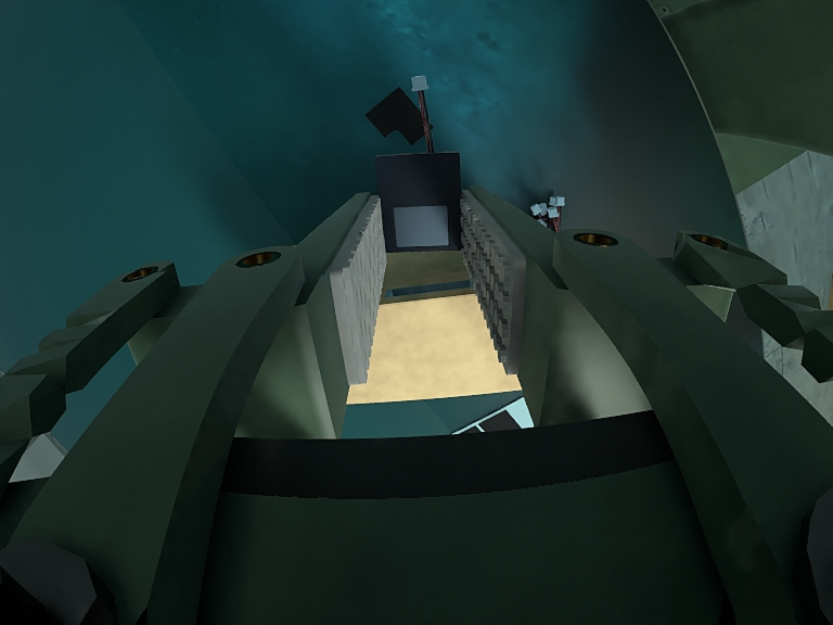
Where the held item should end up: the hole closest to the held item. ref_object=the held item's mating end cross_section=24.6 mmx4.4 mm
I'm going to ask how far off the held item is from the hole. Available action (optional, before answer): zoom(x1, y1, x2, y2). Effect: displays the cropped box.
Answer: zoom(200, 70, 580, 450)
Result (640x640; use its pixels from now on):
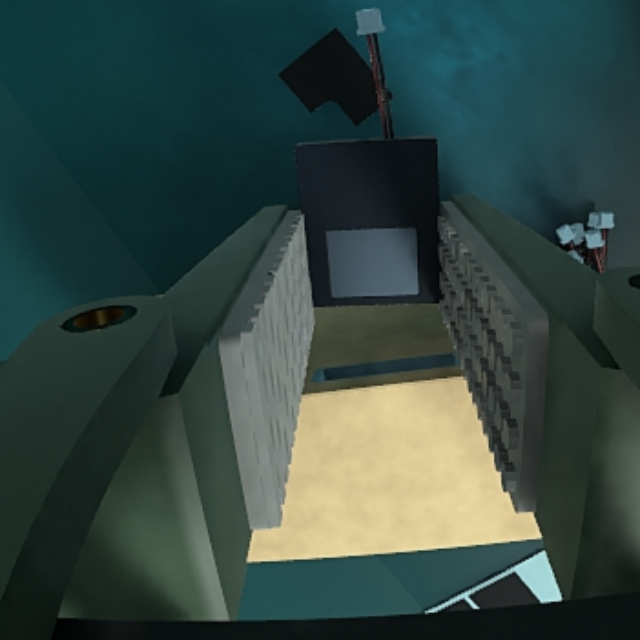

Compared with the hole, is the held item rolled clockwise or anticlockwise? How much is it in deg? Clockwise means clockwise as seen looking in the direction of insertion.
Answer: 0.3 degrees anticlockwise

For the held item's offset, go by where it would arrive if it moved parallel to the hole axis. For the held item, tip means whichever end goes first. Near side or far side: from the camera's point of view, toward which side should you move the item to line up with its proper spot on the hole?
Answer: Near side

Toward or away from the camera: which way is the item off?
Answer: Away from the camera

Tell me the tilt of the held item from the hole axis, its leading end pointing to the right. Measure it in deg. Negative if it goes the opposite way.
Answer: -5.7

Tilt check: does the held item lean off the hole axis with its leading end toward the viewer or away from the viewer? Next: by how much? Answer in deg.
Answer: 3.6 degrees away

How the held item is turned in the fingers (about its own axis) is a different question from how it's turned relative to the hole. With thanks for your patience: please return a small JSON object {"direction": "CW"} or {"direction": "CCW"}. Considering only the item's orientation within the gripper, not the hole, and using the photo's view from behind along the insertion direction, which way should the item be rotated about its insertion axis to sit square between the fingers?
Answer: {"direction": "CCW"}

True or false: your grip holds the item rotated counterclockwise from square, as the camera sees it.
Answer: False
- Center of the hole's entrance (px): (386, 367)
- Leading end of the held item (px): (376, 301)
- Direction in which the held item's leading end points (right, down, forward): [0.06, 0.87, 0.50]
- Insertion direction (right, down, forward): [0.16, 0.88, 0.44]
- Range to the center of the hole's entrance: 12.7 cm
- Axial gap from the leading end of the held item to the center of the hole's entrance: 12.5 mm
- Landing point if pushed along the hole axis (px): (386, 361)
